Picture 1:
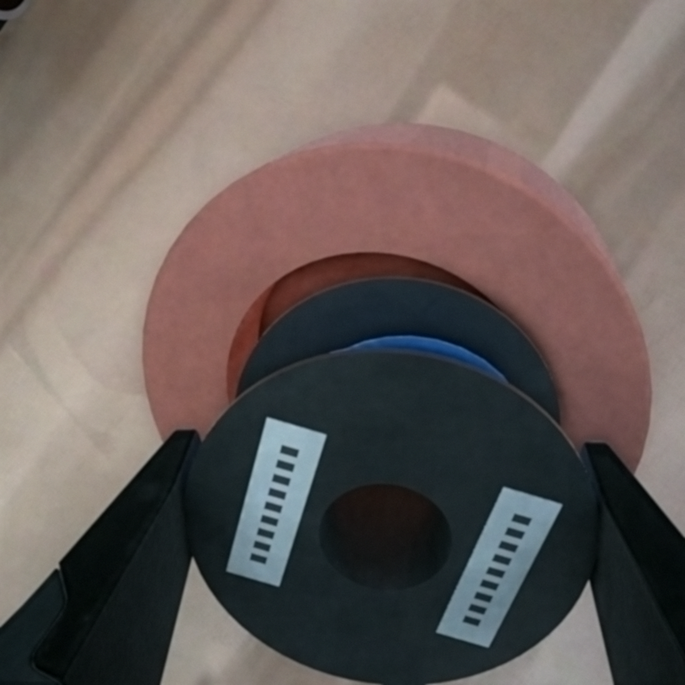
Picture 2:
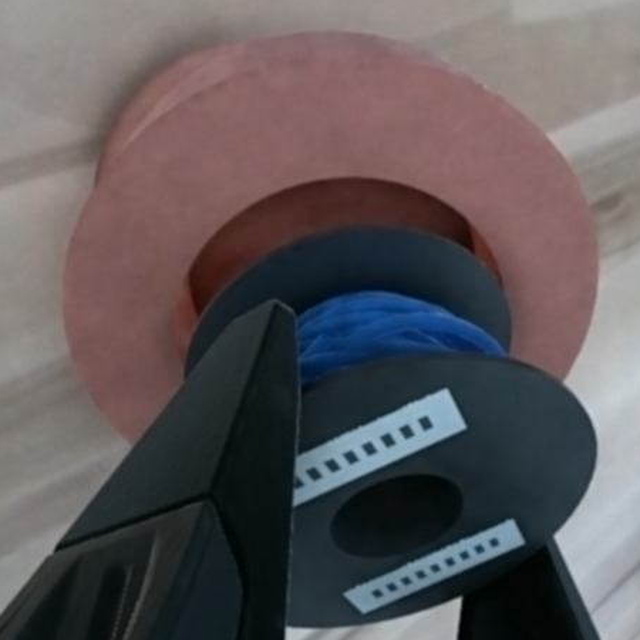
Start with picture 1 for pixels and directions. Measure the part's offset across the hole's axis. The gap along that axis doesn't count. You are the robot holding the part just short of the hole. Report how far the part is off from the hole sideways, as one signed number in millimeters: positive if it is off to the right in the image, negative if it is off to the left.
+5.4 mm
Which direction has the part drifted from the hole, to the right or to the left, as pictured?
It has drifted to the right.
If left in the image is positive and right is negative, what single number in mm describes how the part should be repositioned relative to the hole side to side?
+5.4 mm
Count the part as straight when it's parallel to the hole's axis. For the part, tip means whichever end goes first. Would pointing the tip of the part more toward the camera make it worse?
No
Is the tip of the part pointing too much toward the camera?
No
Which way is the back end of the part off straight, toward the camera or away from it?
Toward the camera, by 2°.
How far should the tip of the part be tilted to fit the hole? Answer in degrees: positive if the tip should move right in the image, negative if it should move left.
+7°
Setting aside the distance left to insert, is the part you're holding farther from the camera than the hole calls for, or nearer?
Farther
